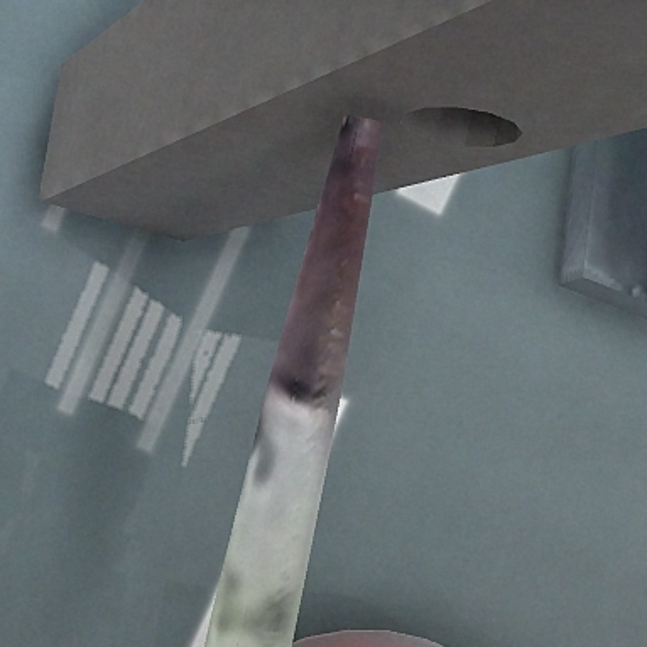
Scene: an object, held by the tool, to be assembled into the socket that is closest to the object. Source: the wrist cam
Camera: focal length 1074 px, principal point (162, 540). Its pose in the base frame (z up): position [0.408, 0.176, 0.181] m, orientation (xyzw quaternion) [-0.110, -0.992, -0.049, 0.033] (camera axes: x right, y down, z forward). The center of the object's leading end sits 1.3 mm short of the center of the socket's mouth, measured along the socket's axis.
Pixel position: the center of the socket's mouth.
(460, 127)
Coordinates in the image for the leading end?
(363, 120)
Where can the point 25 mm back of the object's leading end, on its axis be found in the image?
(304, 384)
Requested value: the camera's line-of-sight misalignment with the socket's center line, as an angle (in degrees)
71
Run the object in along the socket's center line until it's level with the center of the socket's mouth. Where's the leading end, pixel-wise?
(366, 106)
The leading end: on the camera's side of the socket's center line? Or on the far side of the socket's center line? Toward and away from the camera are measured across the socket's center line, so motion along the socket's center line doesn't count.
camera's side
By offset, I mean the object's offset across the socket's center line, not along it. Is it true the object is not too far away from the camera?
Yes
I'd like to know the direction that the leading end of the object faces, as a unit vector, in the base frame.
[-0.39, -0.91, 0.15]
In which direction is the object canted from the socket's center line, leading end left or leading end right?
right
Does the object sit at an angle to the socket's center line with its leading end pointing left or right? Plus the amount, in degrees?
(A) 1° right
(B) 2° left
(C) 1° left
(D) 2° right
D
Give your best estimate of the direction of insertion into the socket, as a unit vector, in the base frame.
[-0.39, -0.92, 0.00]
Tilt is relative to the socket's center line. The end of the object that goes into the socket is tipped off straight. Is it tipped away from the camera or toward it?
toward
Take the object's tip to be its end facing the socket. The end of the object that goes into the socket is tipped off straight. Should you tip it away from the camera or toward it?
away
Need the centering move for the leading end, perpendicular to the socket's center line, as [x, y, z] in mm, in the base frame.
[-8.6, 3.6, -0.3]
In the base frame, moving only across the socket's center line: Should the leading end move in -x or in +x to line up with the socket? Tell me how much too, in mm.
9 mm -x
